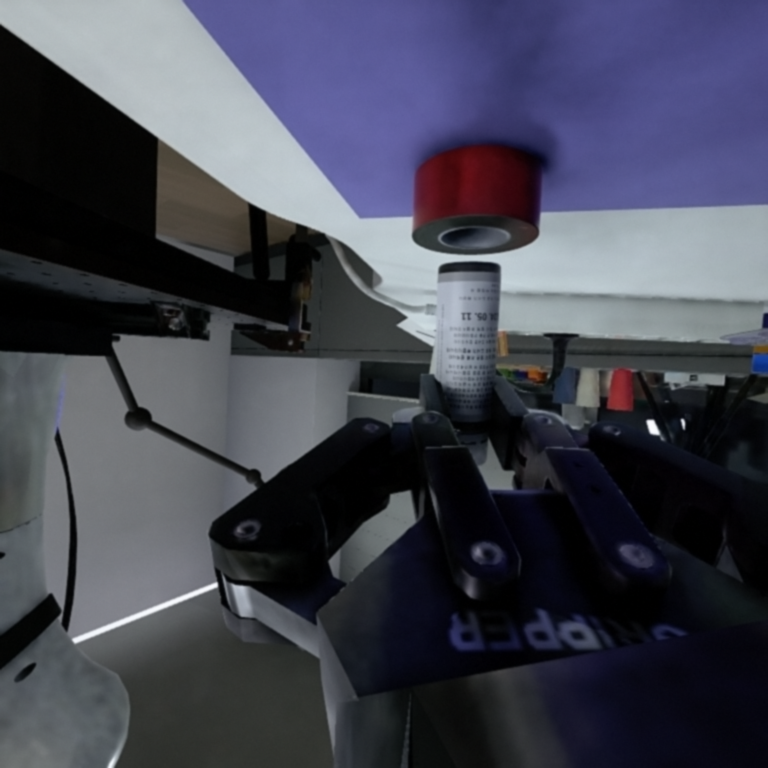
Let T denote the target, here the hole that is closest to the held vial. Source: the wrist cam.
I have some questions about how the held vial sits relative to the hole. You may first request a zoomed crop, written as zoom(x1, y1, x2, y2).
zoom(230, 110, 630, 510)
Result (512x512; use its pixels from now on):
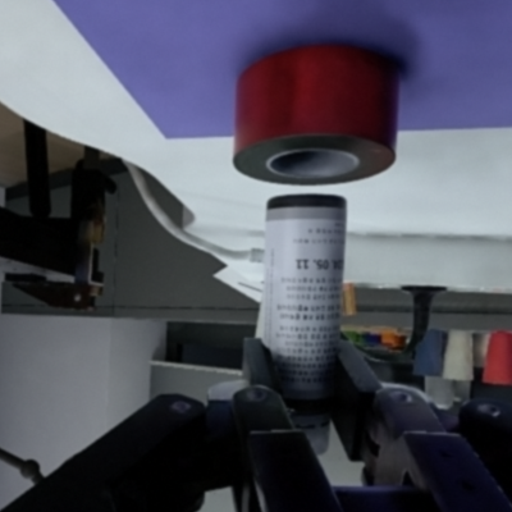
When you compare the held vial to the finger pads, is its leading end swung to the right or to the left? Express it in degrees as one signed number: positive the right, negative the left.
0
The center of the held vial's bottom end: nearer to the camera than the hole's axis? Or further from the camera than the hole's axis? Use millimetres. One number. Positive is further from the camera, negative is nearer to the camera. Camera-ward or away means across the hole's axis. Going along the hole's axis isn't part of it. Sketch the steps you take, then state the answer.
Leading end at (306, 197), hole at (311, 164)
Gap along the axis ≈ 14.7 mm
Pushed straight in, it lands at (309, 147)
Its miss has a component of 17.2 px nearer to the camera
Scale that way ≈ 1.05 px/mm
Offset = 17.2 / 1.05 = 16.4 mm
=> -16.4
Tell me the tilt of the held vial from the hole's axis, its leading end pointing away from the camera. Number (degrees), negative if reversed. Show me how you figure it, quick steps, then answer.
If it were straight, the held vial would be seen about 76° from end-on
It's seen about 84° from end-on
Its rear end leans 84 - 76 = 8° further from the camera, so its leading end points nearer to the camera
=> -8
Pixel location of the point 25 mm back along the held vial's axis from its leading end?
(302, 282)
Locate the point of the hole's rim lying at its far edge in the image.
(311, 176)
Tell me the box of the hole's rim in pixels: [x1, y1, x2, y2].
[270, 150, 354, 176]
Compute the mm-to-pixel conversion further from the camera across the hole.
1.0
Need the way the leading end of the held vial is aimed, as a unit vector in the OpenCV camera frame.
[0.01, -0.98, -0.18]
